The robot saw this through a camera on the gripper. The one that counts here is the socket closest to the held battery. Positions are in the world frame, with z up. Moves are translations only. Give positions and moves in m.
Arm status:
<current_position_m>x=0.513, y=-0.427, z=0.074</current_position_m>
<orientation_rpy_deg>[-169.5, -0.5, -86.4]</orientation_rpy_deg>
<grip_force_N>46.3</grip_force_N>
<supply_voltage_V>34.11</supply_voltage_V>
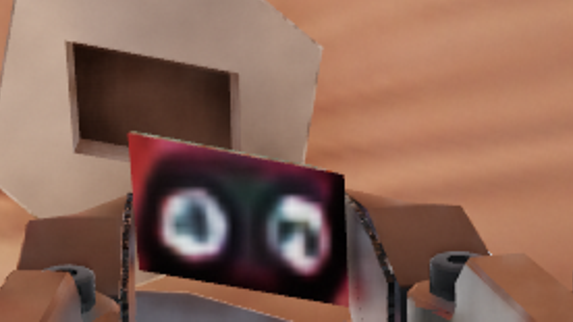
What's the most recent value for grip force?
46.3 N
